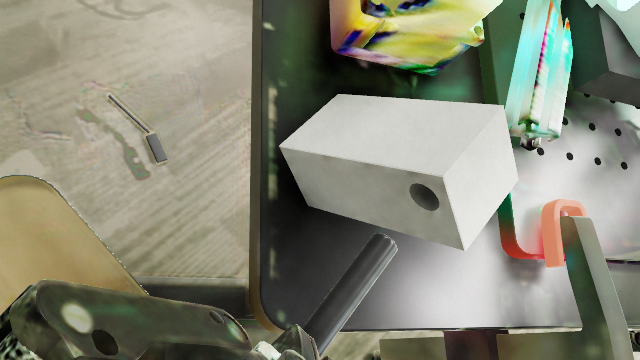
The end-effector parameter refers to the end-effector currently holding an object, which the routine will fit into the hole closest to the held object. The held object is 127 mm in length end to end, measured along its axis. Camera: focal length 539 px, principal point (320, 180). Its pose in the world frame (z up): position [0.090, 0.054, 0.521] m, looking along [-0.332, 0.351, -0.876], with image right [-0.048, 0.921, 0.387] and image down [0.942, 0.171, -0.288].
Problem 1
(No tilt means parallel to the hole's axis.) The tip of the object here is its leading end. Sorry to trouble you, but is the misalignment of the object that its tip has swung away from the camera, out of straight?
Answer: No
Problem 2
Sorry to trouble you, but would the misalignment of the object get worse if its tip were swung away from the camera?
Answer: No
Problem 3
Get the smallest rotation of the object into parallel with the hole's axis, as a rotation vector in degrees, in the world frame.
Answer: [-3, -4, -5]
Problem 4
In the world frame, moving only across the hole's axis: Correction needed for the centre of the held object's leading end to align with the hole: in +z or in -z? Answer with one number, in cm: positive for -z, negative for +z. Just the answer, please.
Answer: 0.6
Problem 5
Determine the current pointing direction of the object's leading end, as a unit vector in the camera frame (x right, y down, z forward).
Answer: [0.59, -0.70, 0.40]
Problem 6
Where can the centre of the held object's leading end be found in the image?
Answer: (386, 240)
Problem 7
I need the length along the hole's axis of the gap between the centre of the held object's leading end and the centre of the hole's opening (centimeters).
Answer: 2.9 cm
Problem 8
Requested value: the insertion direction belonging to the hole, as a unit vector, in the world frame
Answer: [-0.77, 0.64, 0.00]
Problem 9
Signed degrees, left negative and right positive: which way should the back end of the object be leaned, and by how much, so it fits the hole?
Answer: -3.8°
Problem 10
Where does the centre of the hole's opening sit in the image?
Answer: (424, 197)
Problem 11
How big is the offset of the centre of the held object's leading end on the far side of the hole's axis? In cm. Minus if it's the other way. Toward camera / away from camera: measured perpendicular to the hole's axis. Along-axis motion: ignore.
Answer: -0.6
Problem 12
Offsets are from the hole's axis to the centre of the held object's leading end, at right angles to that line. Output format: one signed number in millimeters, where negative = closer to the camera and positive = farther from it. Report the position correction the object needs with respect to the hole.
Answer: 6
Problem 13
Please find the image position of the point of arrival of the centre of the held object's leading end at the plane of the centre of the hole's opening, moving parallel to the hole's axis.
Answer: (429, 190)
